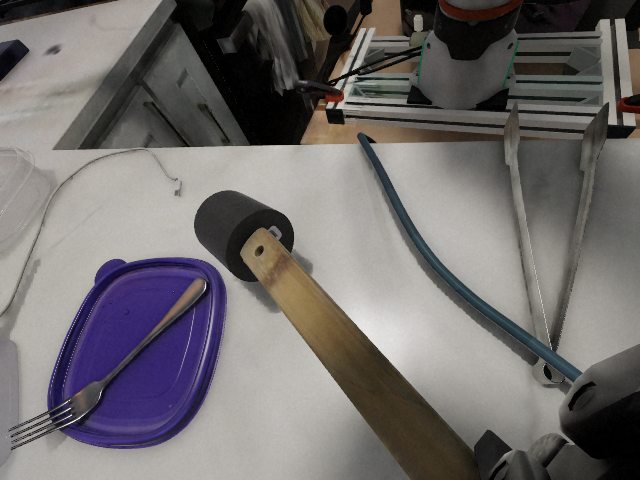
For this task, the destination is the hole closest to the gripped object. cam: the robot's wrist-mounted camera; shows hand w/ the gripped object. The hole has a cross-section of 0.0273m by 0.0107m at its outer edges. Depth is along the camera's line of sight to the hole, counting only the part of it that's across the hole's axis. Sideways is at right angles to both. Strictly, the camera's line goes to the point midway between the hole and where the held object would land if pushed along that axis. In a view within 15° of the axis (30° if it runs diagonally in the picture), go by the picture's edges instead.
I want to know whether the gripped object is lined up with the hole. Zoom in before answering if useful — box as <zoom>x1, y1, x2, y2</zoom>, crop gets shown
<zoom>200, 160, 360, 320</zoom>
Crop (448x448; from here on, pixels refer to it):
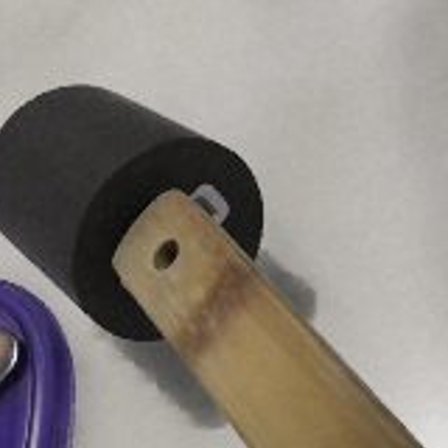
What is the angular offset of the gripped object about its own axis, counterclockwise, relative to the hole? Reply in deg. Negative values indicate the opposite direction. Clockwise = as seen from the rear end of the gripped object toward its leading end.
10
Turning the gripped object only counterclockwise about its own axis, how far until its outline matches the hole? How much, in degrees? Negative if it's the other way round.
-10
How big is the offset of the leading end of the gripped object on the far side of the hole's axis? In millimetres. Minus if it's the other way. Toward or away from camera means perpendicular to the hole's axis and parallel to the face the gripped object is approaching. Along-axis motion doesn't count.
-13.5
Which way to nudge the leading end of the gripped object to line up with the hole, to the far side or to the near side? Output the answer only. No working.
Far side
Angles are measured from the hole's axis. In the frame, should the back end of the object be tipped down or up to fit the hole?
up
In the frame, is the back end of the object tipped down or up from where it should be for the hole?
down
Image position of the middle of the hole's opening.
(176, 243)
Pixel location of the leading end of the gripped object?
(145, 224)
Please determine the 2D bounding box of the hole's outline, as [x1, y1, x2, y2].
[127, 192, 222, 294]
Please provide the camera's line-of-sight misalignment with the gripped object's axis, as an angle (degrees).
36
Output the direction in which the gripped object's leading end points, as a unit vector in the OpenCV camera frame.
[-0.55, -0.45, 0.71]
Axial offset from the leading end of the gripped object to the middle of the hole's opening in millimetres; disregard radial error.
3.3 mm
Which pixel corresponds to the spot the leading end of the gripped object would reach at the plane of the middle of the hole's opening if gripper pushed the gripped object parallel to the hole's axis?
(139, 220)
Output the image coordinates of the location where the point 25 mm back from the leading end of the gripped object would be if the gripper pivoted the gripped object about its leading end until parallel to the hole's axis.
(200, 262)
